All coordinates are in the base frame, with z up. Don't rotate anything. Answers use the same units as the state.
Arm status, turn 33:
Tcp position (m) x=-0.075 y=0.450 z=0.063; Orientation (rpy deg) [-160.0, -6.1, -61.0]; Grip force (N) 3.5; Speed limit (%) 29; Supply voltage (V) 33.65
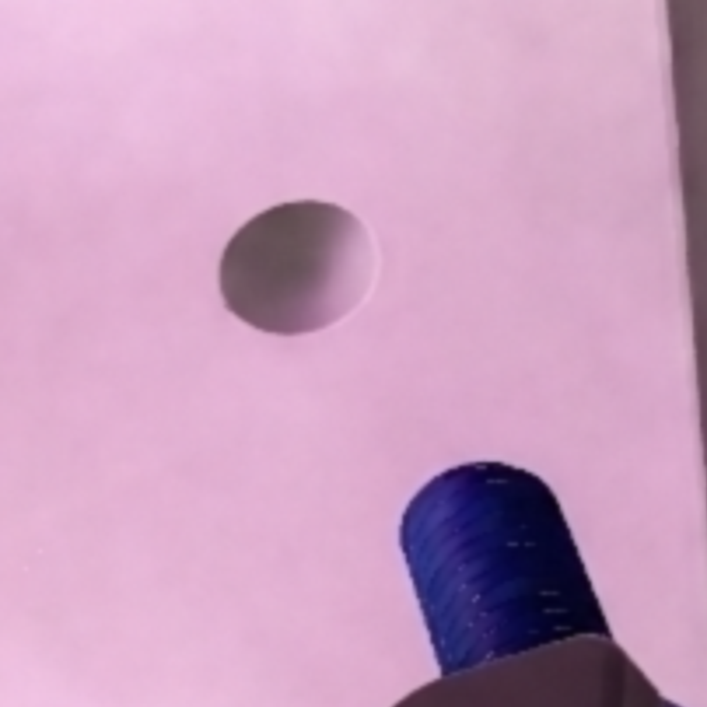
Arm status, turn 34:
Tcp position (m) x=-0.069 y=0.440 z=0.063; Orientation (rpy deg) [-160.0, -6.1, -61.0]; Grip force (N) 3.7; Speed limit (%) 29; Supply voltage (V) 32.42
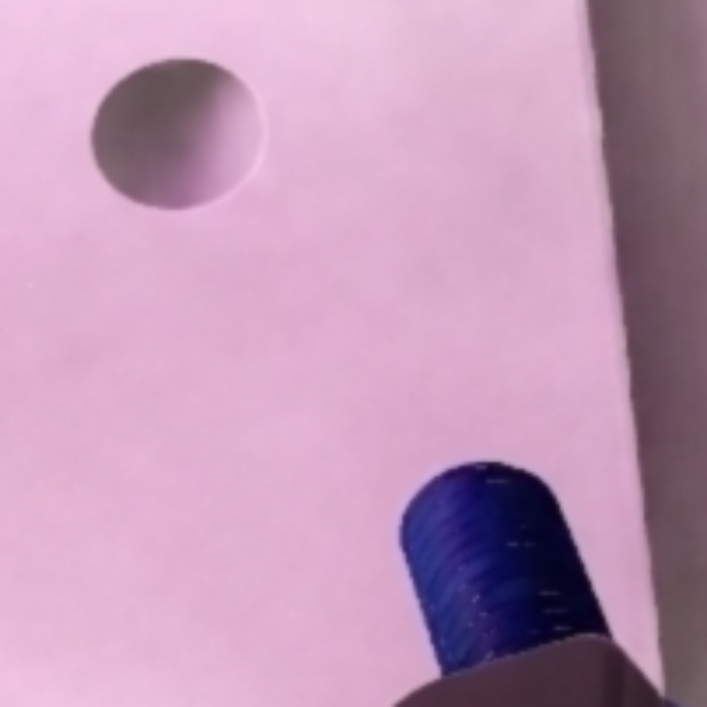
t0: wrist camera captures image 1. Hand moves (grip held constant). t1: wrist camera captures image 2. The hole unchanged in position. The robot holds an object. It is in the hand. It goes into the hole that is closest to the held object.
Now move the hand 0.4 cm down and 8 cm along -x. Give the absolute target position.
x=-0.149 y=0.440 z=0.059
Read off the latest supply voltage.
32.42 V
